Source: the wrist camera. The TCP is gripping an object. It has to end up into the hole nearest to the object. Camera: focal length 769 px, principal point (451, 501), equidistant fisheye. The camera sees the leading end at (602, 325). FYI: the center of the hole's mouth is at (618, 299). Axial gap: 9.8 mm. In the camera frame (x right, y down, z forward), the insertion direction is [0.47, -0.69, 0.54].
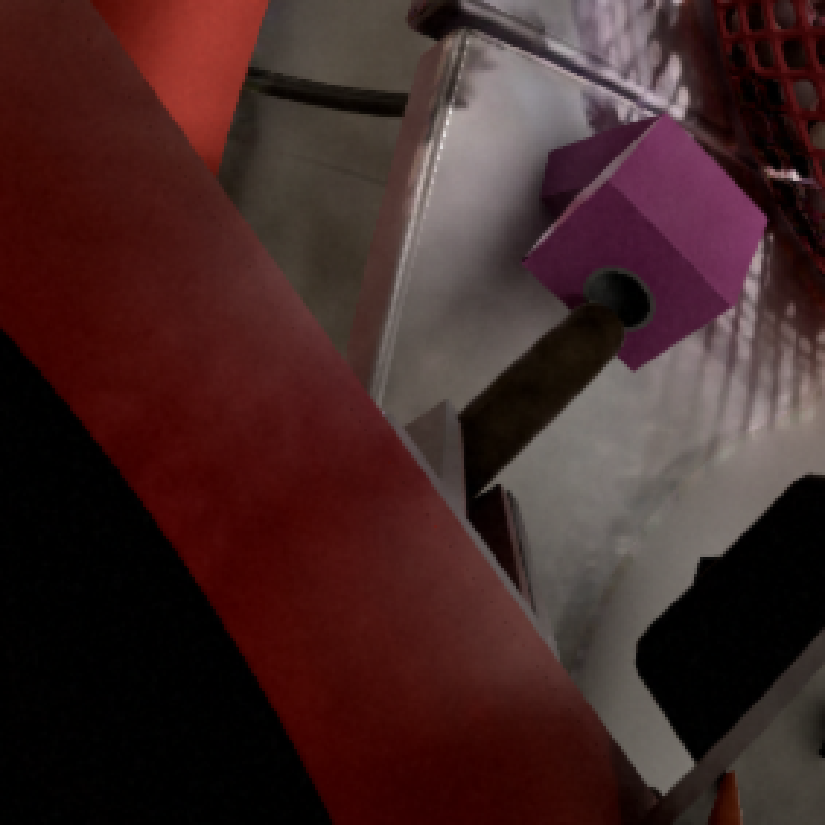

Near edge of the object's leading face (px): (613, 307)
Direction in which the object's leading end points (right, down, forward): [0.62, -0.62, 0.48]
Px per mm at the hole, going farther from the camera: 3.0
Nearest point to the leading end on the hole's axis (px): (606, 319)
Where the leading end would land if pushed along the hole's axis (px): (614, 305)

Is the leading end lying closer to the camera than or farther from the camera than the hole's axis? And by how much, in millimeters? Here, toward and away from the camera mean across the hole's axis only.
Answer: 2.4 mm farther

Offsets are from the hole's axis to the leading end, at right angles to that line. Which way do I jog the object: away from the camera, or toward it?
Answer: toward

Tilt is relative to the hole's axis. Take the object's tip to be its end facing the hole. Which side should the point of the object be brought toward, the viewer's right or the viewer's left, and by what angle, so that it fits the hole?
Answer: The viewer's left, 10°

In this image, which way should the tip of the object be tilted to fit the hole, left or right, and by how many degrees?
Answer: Left, 10 degrees
